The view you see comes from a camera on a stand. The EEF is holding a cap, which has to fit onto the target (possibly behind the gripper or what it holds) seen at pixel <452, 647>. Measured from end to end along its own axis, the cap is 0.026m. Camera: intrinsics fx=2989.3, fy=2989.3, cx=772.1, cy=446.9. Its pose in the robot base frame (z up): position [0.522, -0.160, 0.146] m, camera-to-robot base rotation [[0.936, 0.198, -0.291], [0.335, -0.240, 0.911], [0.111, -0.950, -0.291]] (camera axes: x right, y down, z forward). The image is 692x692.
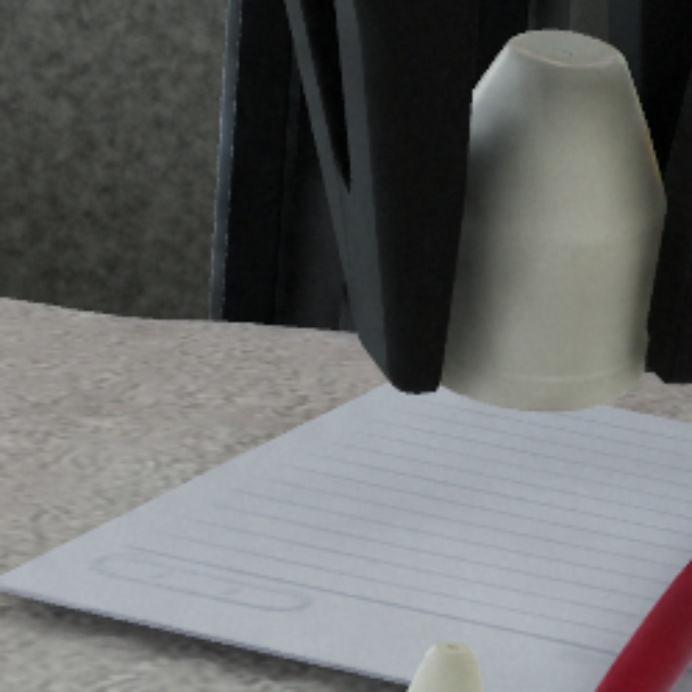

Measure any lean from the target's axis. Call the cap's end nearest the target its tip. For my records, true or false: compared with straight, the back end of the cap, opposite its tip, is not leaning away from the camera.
True
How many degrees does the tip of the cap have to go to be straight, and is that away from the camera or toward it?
13°, toward the camera
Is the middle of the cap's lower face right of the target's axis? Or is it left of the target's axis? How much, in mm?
right, 3 mm
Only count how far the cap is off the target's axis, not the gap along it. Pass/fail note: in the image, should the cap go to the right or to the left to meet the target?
To the left
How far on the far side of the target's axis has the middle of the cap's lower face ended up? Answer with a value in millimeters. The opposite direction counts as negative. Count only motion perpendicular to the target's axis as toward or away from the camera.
1
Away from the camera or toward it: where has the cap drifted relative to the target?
Away from it
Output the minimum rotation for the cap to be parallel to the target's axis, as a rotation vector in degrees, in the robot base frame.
[-10, -8, 0]
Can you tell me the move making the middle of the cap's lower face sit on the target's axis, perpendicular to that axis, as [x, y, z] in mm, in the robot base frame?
[-2.7, -2.6, 0.0]
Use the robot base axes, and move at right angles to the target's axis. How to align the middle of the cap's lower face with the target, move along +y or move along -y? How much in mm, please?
-y, 3 mm
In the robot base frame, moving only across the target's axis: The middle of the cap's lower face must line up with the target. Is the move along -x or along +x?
-x
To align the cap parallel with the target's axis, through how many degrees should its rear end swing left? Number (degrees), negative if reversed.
3
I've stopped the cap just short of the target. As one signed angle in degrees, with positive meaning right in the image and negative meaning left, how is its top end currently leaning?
3°
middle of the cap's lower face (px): x=522, y=351
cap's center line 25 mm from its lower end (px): x=565, y=59
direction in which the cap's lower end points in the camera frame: [-0.17, 0.86, 0.49]
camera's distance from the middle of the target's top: 24.3 cm
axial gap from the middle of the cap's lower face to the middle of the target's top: 25 mm
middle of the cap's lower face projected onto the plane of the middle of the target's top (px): x=495, y=644
